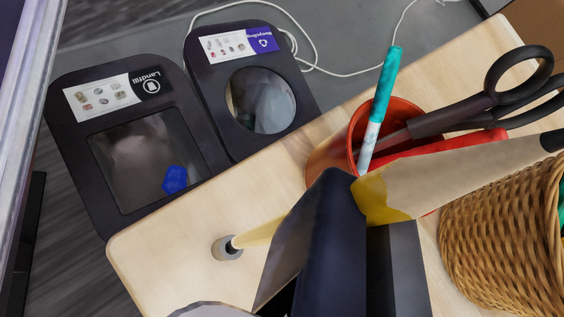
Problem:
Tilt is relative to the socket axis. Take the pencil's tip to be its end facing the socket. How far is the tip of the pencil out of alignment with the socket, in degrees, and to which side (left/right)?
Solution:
6 degrees, right
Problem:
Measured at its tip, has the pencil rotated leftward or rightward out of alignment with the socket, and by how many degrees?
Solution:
Rightward, 6°
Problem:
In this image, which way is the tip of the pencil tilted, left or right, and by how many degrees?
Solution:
Right, 6 degrees
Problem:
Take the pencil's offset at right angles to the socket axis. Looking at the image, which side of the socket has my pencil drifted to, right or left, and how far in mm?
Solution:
Left, 4.6 mm
